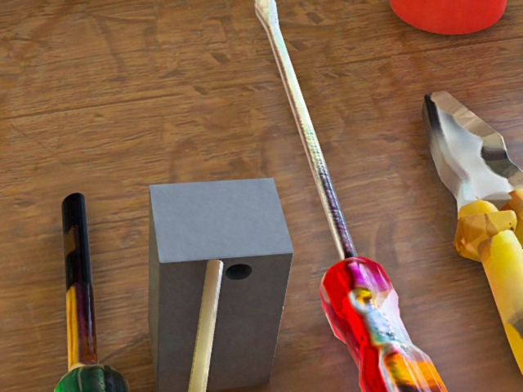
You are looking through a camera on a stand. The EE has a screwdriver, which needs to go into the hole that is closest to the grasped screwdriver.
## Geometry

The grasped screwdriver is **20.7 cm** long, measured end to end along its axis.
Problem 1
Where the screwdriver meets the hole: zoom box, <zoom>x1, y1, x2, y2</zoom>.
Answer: <zoom>130, 220, 280, 370</zoom>
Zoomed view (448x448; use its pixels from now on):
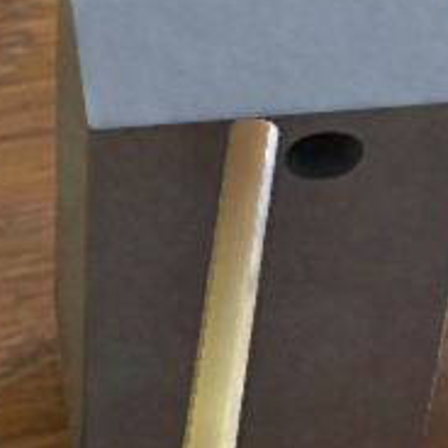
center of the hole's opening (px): (323, 155)
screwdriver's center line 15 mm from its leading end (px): (225, 273)
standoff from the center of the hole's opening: 3.1 mm
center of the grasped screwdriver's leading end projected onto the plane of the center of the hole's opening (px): (250, 101)
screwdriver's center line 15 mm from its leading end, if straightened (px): (280, 254)
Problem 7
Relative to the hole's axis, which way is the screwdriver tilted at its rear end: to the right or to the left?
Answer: left
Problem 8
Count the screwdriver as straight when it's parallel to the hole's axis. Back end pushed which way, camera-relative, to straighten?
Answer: Toward the camera.
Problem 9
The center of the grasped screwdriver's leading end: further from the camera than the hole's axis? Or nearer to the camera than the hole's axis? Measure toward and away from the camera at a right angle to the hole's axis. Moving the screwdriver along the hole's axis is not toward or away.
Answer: nearer
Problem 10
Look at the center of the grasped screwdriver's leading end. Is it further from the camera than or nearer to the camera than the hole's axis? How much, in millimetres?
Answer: nearer, 10.2 mm
